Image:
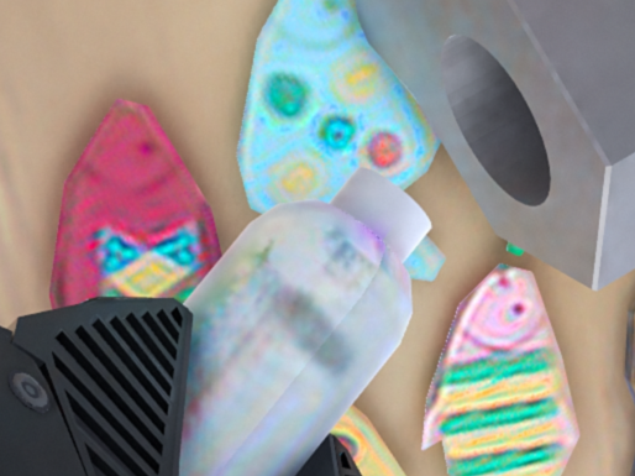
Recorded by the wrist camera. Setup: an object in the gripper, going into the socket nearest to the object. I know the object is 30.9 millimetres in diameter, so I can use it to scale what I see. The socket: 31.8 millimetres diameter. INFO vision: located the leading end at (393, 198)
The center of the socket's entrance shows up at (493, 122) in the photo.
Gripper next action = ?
Tilt the object's back end 21° up in the image, pivoting on its leading end. Shift the object 2.9 mm up in the image and 3.7 mm away from the camera. Then guide it straight in.
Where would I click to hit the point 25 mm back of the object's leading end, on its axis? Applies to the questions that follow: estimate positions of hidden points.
(297, 317)
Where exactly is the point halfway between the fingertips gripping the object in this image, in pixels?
(202, 427)
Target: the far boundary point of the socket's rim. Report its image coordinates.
(465, 139)
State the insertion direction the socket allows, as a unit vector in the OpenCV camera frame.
[0.86, -0.49, 0.12]
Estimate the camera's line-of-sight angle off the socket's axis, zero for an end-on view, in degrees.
69
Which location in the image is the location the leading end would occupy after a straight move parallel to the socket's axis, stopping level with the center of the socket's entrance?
(508, 133)
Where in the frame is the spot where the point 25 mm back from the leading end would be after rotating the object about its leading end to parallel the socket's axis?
(260, 274)
